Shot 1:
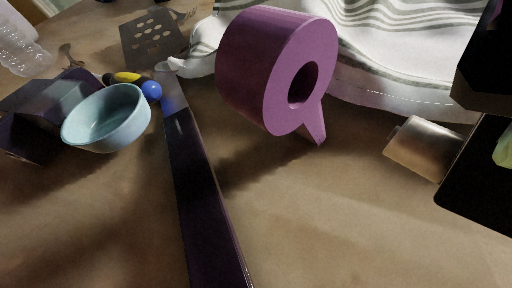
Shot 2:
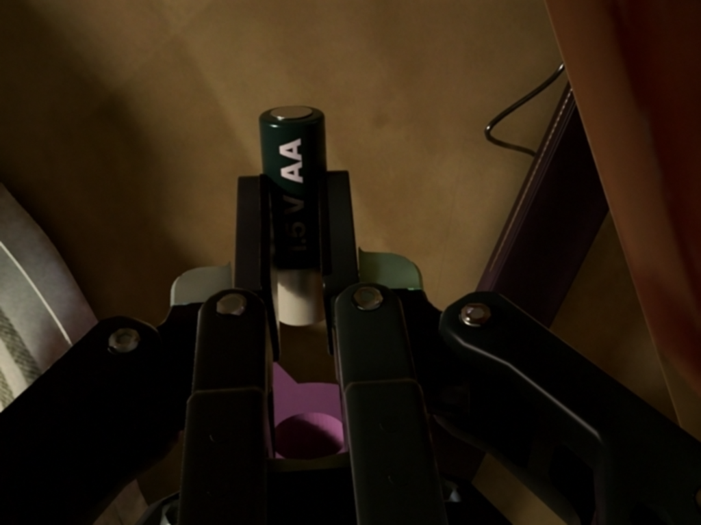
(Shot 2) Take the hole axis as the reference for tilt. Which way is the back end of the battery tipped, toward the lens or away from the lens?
Away from the lens
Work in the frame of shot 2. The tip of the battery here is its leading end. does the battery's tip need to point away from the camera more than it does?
yes
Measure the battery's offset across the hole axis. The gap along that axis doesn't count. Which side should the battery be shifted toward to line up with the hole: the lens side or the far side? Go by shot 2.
the lens side
